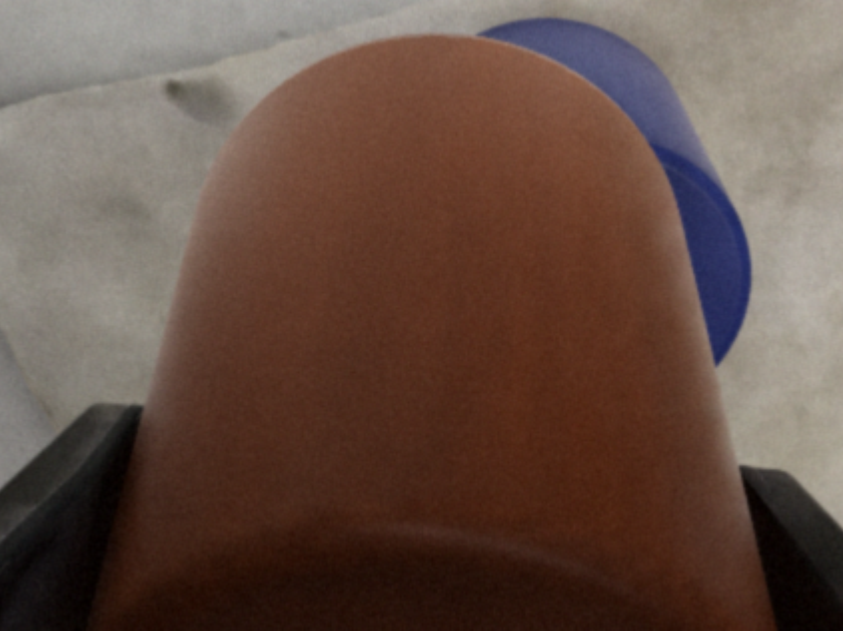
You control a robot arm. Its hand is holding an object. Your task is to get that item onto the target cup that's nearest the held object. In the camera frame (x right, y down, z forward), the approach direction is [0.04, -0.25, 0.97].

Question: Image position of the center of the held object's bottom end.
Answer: (434, 267)

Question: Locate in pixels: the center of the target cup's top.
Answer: (595, 291)

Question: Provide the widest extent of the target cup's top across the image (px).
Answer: 311 px

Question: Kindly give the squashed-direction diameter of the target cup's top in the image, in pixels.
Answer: 280 px

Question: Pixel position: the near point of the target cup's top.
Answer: (566, 145)

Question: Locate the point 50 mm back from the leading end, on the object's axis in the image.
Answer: (430, 492)

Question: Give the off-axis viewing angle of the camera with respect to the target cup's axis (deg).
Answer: 26°

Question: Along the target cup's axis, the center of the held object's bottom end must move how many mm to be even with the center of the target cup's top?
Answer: 6.2 mm

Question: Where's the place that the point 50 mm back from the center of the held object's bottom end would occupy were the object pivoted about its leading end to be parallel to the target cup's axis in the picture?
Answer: (431, 449)

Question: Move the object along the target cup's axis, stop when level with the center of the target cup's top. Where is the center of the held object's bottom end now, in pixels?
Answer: (434, 253)

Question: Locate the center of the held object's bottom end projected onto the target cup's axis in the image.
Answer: (602, 307)

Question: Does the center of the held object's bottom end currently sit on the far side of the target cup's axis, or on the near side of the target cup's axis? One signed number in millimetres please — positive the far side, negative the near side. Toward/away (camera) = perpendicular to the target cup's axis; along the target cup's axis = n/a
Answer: -12.8

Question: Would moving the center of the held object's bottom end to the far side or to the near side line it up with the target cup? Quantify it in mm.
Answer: far side, 12.8 mm

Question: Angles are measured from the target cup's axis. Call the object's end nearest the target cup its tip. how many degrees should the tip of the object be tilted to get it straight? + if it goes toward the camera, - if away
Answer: -6°

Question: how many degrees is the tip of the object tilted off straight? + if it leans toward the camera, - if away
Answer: +6°
